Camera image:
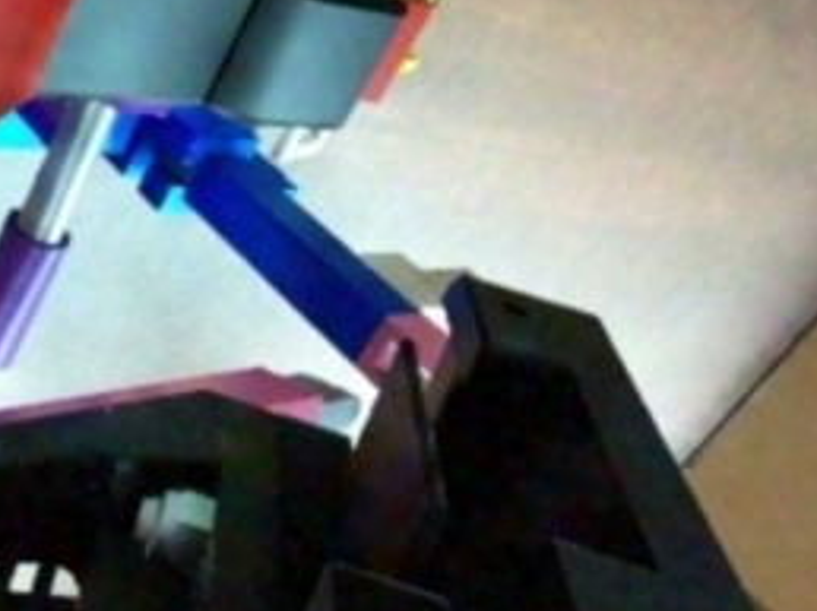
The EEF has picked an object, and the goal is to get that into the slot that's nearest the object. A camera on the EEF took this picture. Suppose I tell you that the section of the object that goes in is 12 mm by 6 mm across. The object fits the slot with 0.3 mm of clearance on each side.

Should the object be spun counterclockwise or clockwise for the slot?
Clockwise
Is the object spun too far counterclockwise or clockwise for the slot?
Counterclockwise
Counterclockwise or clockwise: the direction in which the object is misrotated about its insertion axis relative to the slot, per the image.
counterclockwise
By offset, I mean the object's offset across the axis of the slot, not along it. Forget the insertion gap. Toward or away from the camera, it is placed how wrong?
Too far away from the camera
